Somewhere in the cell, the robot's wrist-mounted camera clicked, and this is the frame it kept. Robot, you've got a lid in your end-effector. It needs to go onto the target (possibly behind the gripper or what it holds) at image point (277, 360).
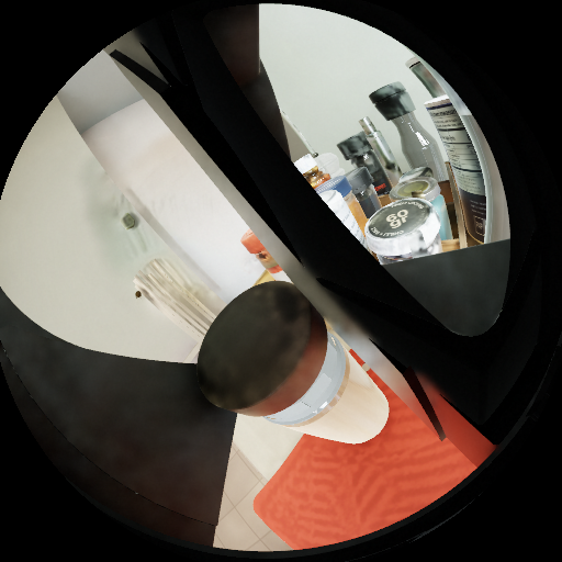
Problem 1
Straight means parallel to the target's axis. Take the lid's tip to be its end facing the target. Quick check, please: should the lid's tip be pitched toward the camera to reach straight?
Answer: Yes

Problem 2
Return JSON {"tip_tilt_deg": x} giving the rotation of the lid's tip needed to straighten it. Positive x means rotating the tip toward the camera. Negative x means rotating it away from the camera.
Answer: {"tip_tilt_deg": 8}

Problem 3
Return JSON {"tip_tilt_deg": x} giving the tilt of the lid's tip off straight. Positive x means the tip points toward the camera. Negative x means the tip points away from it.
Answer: {"tip_tilt_deg": -8}

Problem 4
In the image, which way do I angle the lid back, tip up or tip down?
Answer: Tip down

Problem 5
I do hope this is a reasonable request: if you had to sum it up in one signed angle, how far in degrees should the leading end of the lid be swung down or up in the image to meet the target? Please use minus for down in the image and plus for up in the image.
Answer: -3°
